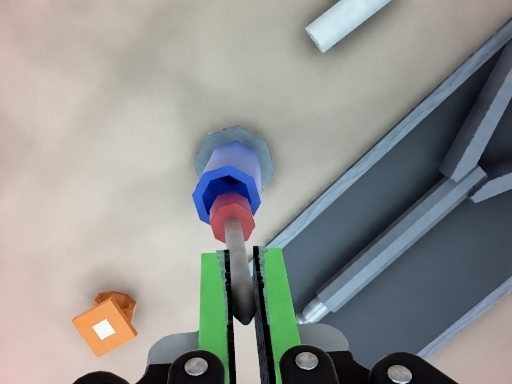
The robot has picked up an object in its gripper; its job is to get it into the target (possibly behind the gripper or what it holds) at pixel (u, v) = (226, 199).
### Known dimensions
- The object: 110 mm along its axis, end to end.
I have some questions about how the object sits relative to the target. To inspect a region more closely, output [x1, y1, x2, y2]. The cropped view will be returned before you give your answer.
[180, 150, 320, 290]
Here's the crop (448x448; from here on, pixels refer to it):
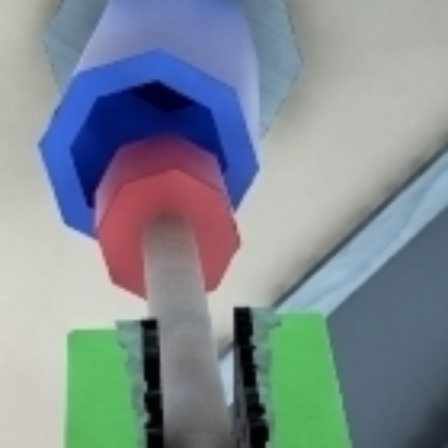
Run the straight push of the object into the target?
Not yet. Tilt the object's back end 4.6° left and 2.0° away from the camera, pivoting on its leading end. Move the object 3.1 mm left and 4.3 mm toward the camera. Then guide it straight in.
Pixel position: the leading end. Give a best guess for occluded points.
(162, 197)
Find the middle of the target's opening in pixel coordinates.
(148, 158)
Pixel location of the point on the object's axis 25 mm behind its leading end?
(169, 247)
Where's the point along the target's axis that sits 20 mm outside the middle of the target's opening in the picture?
(140, 196)
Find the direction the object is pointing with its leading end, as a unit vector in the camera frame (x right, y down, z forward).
[-0.08, -0.22, 0.97]
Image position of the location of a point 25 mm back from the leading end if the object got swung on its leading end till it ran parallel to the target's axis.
(153, 250)
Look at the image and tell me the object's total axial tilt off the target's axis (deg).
5.0°
